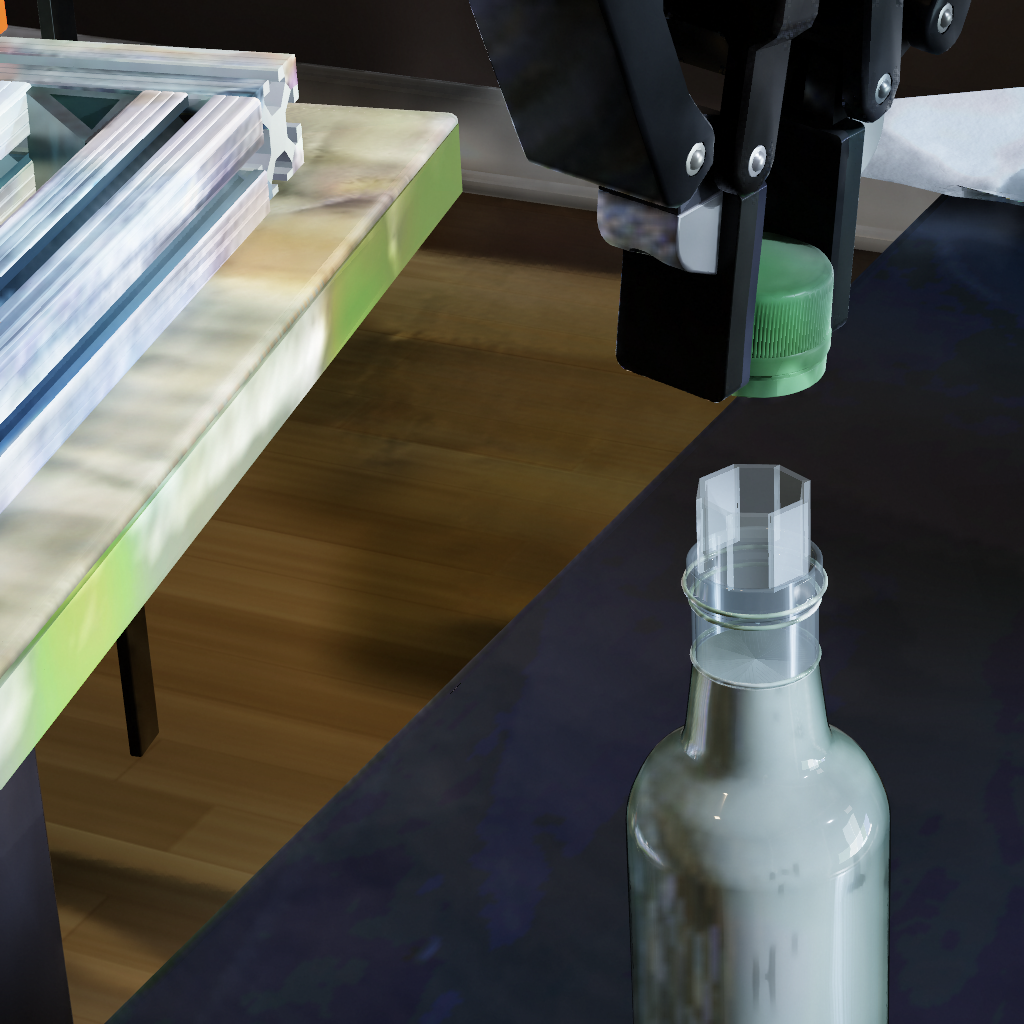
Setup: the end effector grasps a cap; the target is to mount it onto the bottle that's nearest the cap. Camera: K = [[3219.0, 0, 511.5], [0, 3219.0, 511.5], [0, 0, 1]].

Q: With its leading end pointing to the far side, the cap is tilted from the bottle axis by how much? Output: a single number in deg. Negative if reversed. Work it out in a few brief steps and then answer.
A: Leading end at [750, 362]
10 mm back along its center line: [753, 308]
If it were straight, that would be at [749, 307]
The difference has a component of 0.8 px to the near side
At about 2.56 px/mm, that's 0.8 / 2.56 = 0.3 mm
Its rear end leans asin(0.3 / 10) = 2° that way, so its leading end points to the far side
Answer: 2

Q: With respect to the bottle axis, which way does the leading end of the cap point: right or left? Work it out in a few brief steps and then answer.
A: Leading end at [750, 362]
10 mm back along its center line: [753, 308]
If it were straight, that would be at [749, 307]
The difference has a component of 4.5 px right
At about 6.11 px/mm, that's 4.5 / 6.11 = 0.7 mm
Its rear end leans asin(0.7 / 10) = 4° that way, so its leading end points left
Answer: Left

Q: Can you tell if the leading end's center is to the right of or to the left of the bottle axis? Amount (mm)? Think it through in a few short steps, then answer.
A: Leading end at [750, 362], bottle at [753, 490]
Gap along the axis ≈ 30.1 mm
Pushed straight on, it lands at [752, 522]
Its miss has a component of 1.6 px left
Scale that way ≈ 5.84 px/mm
Offset = 1.6 / 5.84 = 0.3 mm
Answer: Left, 0.3 mm

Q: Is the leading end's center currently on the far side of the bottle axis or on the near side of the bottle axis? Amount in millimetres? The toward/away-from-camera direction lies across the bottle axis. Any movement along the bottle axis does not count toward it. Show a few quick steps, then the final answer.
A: Leading end at [750, 362], bottle at [753, 490]
Gap along the axis ≈ 30.1 mm
Pushed straight on, it lands at [752, 522]
Its miss has a component of 32.2 px to the near side
Scale that way ≈ 2.76 px/mm
Offset = 32.2 / 2.76 = 11.7 mm
Answer: Near side, 11.7 mm
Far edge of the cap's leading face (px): [749, 328]
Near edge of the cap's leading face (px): [750, 398]
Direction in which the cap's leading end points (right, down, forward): [-0.02, 0.86, 0.51]
